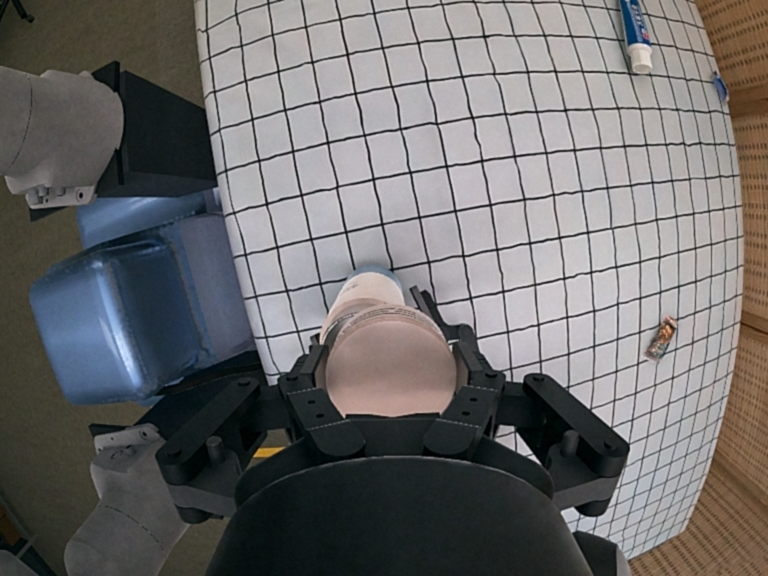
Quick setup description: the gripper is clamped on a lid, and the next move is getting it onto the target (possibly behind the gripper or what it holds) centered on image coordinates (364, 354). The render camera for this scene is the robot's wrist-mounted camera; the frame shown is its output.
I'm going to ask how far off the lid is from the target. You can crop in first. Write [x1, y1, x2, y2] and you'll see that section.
[230, 240, 490, 500]
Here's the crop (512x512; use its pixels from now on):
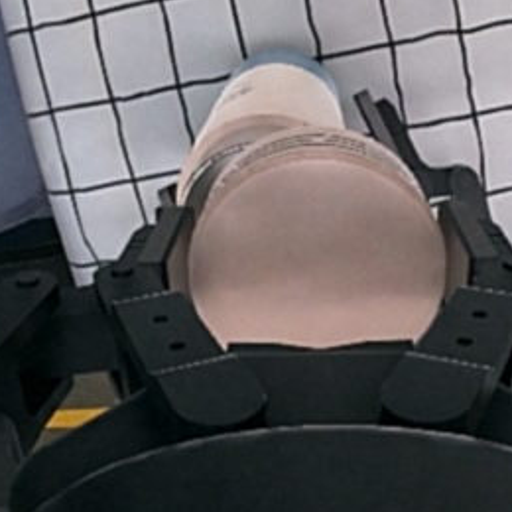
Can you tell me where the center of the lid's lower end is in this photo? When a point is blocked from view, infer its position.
(316, 237)
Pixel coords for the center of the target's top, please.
(264, 226)
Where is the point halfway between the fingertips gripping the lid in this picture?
(316, 242)
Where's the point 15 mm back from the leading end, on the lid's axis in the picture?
(316, 258)
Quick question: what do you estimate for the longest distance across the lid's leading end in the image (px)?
228
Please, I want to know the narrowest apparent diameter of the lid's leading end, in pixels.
211
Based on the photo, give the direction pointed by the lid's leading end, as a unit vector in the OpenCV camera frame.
[0.00, -0.17, 0.99]
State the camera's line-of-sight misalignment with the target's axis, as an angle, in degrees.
23
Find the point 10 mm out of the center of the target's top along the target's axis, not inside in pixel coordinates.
(262, 239)
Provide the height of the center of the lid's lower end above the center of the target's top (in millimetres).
26
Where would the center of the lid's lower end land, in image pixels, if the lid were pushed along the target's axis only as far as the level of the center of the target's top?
(314, 204)
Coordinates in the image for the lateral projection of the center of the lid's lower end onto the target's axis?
(259, 261)
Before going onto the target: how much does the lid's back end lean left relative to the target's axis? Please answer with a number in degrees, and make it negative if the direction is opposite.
0
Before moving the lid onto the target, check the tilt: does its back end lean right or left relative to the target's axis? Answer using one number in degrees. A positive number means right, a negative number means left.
0
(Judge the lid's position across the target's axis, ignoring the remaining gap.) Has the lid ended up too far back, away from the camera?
No
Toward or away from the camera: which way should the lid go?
Away from the camera
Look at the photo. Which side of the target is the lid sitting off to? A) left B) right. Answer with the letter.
B
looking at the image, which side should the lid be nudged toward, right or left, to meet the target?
left
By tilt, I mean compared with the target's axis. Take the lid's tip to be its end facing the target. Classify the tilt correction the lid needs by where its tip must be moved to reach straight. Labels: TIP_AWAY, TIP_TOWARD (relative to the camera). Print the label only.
TIP_TOWARD
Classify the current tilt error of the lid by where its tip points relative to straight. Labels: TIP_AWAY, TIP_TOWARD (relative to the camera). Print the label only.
TIP_AWAY
